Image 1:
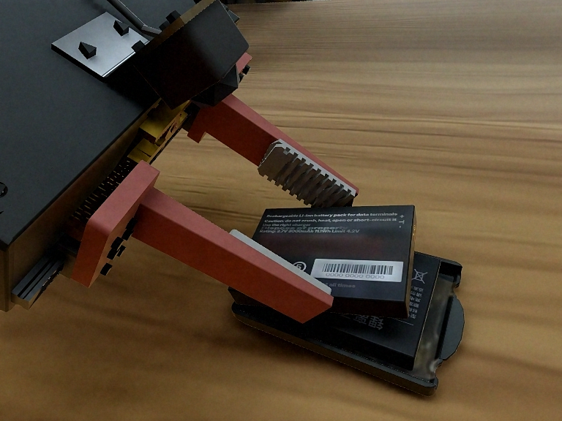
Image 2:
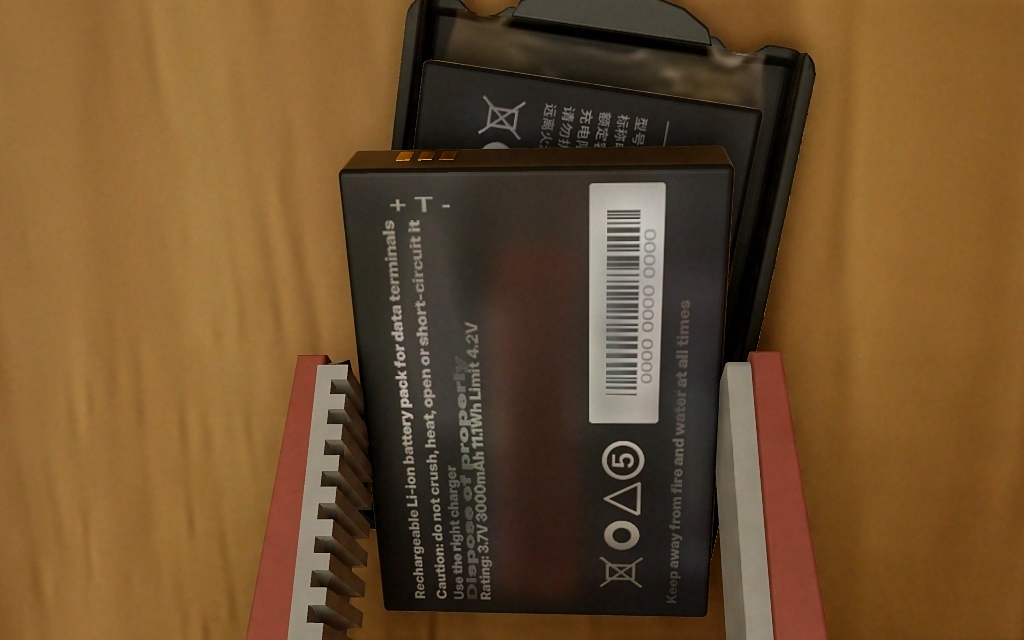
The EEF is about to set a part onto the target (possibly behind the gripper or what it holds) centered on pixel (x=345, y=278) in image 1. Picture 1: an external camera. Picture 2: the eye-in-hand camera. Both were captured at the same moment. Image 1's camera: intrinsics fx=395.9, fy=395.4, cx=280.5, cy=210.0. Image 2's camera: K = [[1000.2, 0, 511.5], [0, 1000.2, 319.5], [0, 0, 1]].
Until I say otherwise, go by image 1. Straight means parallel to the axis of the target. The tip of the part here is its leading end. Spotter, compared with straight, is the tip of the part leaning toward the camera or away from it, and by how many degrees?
Toward the camera, 2°
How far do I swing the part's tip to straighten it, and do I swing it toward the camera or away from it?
2°, away from the camera
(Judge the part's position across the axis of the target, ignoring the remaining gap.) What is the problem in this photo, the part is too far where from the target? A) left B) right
A
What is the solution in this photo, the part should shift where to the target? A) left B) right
B
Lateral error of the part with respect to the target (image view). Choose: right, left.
Left
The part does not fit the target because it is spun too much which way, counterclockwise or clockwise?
counterclockwise
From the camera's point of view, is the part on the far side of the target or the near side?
The far side
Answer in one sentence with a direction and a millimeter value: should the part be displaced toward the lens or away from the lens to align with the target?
It should be displaced 3.4 mm toward the lens.
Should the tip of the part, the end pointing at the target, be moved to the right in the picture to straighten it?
No
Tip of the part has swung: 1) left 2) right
2
